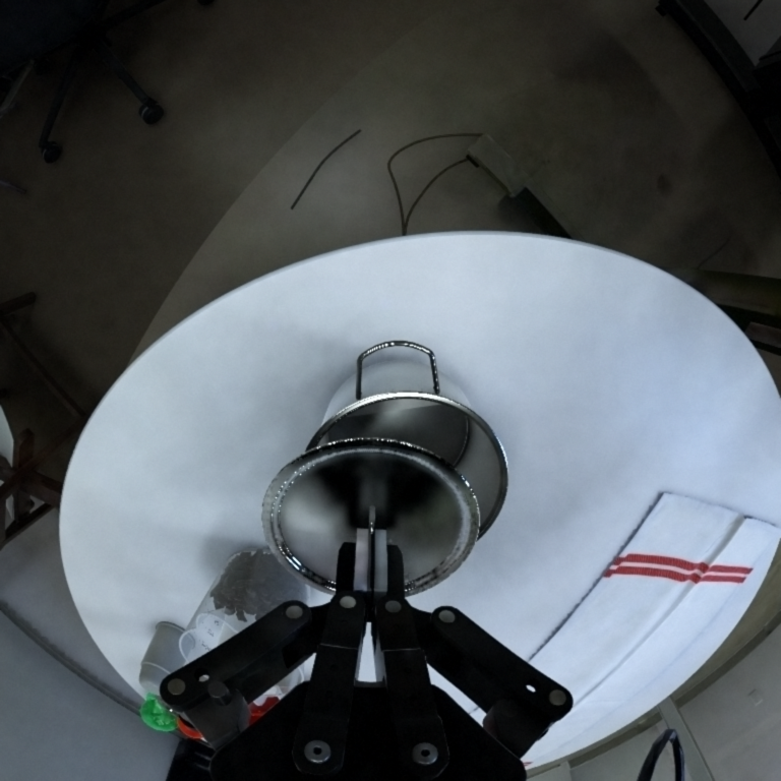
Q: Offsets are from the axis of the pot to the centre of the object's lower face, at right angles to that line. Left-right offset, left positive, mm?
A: 15.8 mm

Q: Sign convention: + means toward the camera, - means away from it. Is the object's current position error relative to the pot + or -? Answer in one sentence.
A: The error is -.

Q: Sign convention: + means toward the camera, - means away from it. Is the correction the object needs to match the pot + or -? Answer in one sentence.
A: The correction is +.

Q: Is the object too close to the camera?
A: No.

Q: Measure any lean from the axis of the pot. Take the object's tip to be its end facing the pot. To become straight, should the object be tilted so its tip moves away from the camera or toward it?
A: It should be tilted so its tip moves away from the camera.

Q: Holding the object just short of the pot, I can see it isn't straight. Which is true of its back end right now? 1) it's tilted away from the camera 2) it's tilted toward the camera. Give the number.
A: 1
